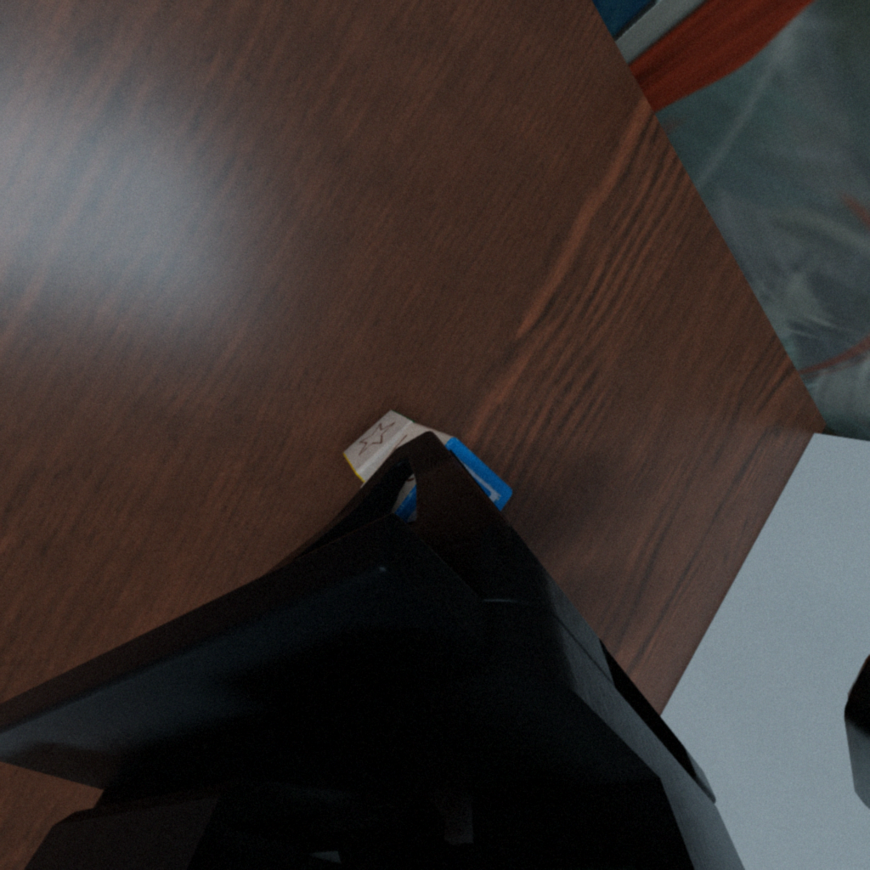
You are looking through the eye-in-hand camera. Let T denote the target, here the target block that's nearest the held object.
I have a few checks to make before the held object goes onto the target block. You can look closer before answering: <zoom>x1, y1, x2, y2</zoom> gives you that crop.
<zoom>260, 340, 490, 570</zoom>
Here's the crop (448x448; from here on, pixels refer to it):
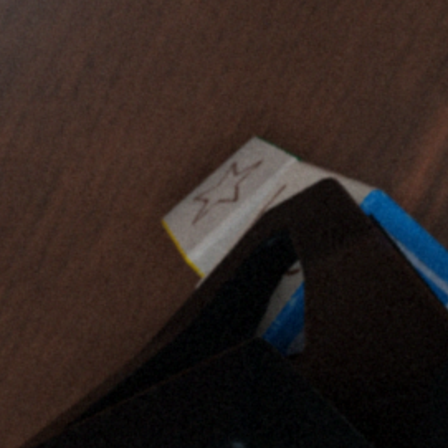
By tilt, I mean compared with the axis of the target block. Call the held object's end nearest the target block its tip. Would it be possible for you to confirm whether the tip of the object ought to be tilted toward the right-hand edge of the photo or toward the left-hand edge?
It ought to be tilted toward the right-hand edge.
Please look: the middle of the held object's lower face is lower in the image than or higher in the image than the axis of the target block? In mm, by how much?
2.1 mm higher
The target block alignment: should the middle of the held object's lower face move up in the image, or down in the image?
down
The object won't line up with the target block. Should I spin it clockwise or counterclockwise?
Spin it 9° clockwise.
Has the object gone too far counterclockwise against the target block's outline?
Yes
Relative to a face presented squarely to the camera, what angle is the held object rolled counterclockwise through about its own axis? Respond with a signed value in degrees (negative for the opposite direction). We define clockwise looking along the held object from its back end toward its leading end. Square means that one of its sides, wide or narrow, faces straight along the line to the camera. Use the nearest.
-2
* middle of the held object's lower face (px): [302, 267]
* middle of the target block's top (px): [289, 257]
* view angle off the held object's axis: 29°
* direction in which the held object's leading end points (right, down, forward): [-0.45, -0.17, 0.88]
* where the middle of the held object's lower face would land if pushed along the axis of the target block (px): [282, 249]
